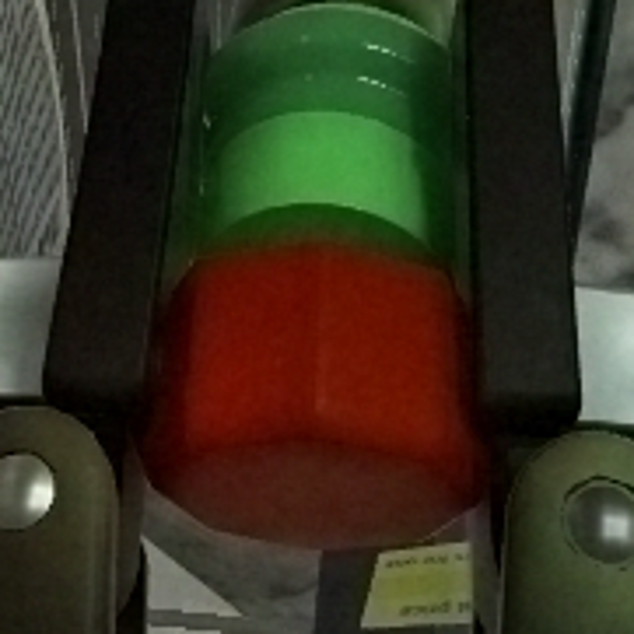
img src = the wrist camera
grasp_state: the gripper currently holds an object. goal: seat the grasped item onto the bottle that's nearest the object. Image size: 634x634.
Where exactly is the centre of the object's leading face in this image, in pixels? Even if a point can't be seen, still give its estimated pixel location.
[319, 321]
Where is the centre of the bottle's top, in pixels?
[322, 307]
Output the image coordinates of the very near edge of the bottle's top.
[333, 203]
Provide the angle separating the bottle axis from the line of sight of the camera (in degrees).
45.9°
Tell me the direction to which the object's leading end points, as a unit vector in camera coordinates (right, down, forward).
[0.06, -0.76, 0.65]
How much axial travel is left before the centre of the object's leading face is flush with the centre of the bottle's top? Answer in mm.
4.0 mm
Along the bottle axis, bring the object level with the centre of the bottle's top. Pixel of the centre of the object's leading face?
[323, 283]
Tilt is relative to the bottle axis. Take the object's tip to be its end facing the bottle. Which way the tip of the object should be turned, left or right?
It should be turned to the right.
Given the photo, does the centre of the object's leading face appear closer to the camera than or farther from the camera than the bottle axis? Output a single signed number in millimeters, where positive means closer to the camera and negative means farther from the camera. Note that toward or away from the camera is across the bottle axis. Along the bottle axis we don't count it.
2.7
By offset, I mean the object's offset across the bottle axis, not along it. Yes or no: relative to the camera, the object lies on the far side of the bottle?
No
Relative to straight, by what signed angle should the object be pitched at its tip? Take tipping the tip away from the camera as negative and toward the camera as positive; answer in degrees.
-17.0°
